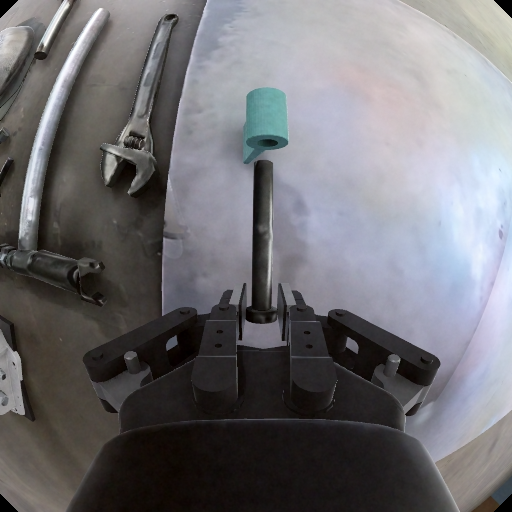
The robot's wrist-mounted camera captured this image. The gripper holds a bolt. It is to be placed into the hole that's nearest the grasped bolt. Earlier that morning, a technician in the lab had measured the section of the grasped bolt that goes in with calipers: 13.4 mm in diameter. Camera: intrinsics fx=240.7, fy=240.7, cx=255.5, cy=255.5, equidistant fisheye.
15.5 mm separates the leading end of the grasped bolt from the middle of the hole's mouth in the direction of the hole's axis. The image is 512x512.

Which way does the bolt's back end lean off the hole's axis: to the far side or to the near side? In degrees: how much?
4 deg to the near side
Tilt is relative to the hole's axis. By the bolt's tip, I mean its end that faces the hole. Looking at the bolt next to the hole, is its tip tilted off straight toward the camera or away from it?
Its tip is tilted off away from the camera.
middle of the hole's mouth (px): (267, 143)
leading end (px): (263, 162)
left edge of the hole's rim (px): (256, 143)
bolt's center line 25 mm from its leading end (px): (263, 198)
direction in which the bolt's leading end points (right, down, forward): [0.01, -1.00, -0.03]
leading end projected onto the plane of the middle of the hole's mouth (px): (263, 142)
